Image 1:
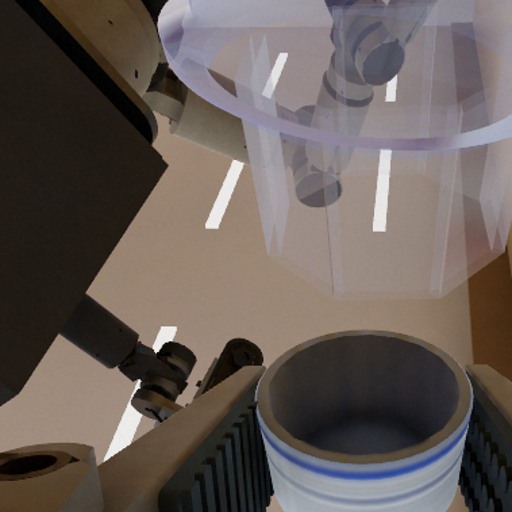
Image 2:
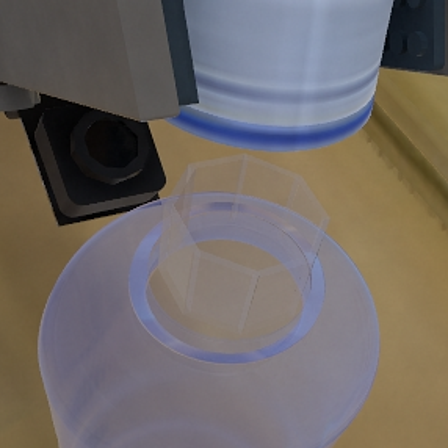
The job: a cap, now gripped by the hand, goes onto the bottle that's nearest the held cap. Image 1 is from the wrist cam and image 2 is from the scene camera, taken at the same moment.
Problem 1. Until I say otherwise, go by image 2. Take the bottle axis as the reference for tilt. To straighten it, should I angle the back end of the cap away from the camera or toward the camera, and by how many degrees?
Toward the camera, 8 degrees

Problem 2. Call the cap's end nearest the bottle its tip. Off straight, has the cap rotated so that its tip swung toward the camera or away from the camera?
Toward the camera

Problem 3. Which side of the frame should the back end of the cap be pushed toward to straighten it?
Right

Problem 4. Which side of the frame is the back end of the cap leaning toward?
Left

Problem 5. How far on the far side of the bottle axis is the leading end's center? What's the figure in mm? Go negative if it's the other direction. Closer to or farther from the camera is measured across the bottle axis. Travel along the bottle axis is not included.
0

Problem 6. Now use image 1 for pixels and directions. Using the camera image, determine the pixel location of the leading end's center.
[363, 387]

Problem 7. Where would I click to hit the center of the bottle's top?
[385, 226]

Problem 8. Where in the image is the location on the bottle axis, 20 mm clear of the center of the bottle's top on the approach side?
[383, 349]

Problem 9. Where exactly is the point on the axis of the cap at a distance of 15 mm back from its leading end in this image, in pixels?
[364, 454]

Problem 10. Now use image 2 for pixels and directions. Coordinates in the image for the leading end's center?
[255, 84]

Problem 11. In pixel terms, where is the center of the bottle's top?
[251, 211]

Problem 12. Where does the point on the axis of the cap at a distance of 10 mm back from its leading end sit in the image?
[261, 15]

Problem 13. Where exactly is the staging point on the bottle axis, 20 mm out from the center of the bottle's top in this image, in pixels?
[273, 123]

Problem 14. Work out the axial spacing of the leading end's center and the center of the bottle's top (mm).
26

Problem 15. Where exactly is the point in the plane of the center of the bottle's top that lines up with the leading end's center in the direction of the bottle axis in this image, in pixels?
[230, 207]

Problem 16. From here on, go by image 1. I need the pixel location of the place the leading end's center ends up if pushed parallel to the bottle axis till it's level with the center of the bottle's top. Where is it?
[359, 236]
